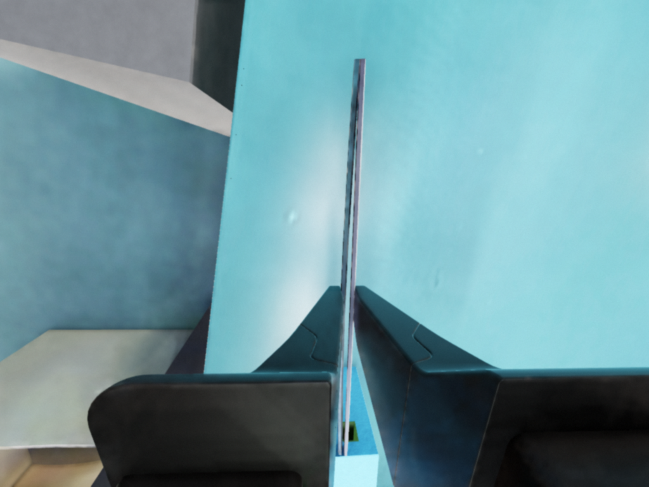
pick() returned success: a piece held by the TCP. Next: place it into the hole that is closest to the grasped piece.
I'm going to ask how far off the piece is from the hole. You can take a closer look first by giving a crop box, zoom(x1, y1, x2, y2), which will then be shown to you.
zoom(280, 377, 390, 487)
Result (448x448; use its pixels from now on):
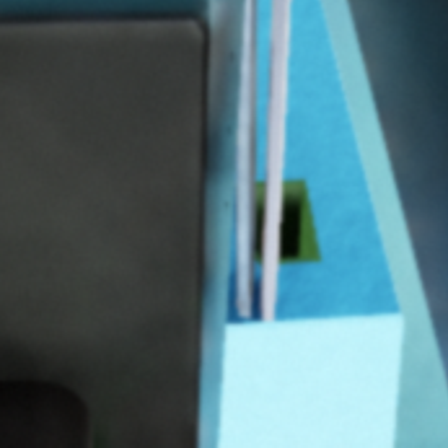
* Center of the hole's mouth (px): [280, 220]
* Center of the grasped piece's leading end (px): [256, 295]
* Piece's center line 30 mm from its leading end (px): [265, 88]
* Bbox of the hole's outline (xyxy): [245, 184, 316, 259]
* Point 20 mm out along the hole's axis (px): [285, 82]
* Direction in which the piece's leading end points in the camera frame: [-0.01, 0.94, 0.33]
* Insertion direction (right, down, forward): [-0.01, 0.96, 0.27]
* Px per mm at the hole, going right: 8.5
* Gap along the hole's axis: 0.4 mm
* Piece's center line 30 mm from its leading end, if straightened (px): [264, 72]
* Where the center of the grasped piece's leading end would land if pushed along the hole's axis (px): [256, 298]
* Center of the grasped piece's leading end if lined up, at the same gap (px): [280, 217]
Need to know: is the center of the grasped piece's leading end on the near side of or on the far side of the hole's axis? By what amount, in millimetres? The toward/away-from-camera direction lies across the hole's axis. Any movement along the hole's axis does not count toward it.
Near side, 10.0 mm
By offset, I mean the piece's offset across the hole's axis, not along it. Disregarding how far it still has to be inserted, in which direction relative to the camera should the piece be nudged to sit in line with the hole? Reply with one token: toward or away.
away
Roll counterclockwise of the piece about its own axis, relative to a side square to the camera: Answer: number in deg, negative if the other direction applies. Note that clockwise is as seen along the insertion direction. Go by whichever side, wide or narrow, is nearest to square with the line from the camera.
-3
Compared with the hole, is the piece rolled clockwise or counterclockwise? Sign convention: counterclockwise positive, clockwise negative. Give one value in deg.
-13
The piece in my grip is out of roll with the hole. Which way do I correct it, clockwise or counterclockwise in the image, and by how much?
Counterclockwise, by 13°.
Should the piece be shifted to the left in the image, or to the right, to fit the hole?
It should be shifted to the right.
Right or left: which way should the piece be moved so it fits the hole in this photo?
right
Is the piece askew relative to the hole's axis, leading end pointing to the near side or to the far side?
Far side
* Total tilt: 4 degrees
